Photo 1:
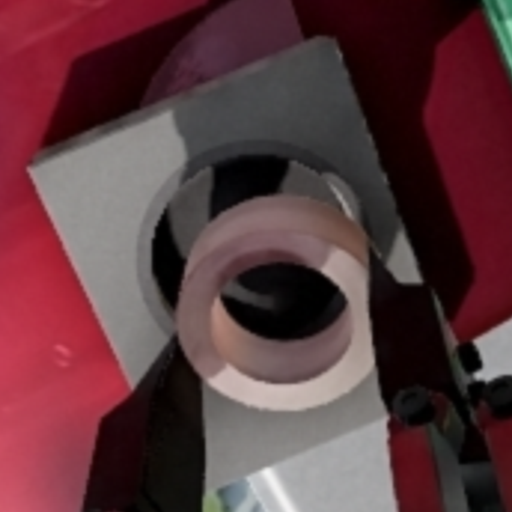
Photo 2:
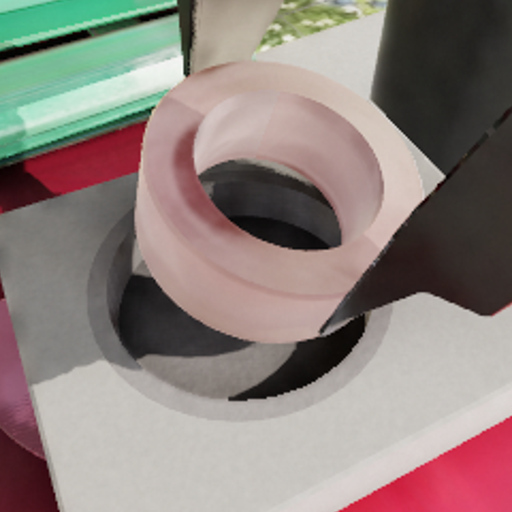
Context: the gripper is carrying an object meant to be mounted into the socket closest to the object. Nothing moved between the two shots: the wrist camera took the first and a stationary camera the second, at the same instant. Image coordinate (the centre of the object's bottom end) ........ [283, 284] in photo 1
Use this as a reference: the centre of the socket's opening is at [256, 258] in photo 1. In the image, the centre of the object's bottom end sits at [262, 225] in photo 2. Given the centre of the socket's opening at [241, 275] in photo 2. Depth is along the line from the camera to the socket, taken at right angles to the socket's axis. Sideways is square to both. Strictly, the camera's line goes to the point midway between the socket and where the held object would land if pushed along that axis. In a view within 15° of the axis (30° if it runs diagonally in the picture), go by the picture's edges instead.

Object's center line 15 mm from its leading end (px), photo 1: [282, 321]
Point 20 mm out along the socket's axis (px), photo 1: [267, 283]
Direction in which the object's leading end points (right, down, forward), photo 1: [0.03, -0.48, 0.88]
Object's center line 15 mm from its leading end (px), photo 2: [289, 171]
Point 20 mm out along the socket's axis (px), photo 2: [238, 192]
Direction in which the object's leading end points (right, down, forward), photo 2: [-0.26, 0.48, 0.84]
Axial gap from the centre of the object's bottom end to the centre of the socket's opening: 6.8 mm
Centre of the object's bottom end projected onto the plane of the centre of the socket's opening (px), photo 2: [262, 251]
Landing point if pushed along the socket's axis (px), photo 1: [279, 276]

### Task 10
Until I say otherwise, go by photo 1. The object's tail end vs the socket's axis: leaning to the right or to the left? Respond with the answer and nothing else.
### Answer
Left

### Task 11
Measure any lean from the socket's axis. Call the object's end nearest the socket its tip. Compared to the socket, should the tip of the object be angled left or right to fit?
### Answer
Left.

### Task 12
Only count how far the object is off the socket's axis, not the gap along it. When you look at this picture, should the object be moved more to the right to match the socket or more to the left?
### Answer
left

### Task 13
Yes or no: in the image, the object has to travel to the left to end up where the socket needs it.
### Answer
Yes

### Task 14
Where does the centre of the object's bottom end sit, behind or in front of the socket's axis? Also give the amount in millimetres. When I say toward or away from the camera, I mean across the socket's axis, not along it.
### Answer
Behind, 5.8 mm

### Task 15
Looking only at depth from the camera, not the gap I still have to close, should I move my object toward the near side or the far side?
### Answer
Toward the near side.

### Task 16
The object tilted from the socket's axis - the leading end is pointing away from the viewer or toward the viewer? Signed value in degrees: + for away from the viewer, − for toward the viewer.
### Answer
-9

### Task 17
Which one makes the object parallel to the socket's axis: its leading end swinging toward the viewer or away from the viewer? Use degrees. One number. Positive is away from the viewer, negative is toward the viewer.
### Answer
+9

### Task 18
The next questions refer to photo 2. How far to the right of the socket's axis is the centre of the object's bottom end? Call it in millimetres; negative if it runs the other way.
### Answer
+3.7

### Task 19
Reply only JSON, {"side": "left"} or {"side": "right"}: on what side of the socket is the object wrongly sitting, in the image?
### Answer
{"side": "right"}

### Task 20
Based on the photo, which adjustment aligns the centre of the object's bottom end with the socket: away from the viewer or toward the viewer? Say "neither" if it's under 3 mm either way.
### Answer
Toward

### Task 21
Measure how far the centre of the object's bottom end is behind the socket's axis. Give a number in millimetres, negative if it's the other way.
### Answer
+5.2
